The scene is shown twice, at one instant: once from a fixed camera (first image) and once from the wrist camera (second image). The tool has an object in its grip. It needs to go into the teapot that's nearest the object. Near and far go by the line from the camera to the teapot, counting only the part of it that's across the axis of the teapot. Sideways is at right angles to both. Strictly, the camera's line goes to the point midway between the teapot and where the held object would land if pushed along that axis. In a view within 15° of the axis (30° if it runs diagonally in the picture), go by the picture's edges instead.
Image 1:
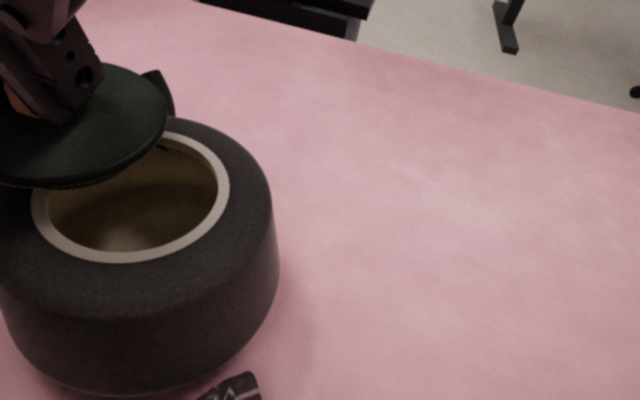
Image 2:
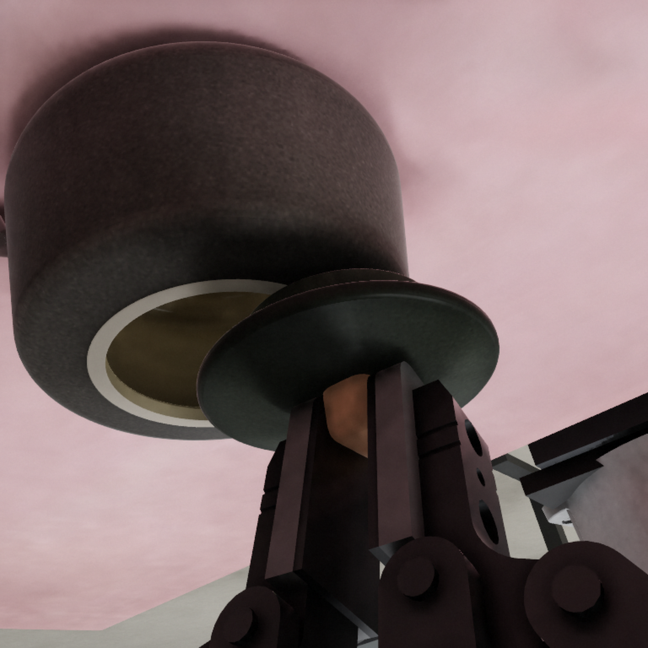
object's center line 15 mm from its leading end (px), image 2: [352, 395]
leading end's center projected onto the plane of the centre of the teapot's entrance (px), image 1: [76, 149]
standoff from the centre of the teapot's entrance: 2.4 mm
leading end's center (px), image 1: [74, 144]

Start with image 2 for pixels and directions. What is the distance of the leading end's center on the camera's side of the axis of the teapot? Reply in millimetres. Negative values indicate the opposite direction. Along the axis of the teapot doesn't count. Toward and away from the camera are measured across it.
9.2

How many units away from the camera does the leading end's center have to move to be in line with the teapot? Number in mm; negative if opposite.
9.2
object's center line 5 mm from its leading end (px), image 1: [70, 132]

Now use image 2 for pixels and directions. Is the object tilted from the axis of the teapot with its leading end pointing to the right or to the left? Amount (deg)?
right, 0.8°
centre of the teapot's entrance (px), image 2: [226, 365]
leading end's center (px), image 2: [340, 333]
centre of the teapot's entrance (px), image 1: [136, 186]
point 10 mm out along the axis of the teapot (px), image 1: [131, 163]
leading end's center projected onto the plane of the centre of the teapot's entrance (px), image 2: [338, 324]
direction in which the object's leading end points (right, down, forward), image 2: [-0.14, -0.80, 0.58]
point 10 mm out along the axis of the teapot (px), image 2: [229, 404]
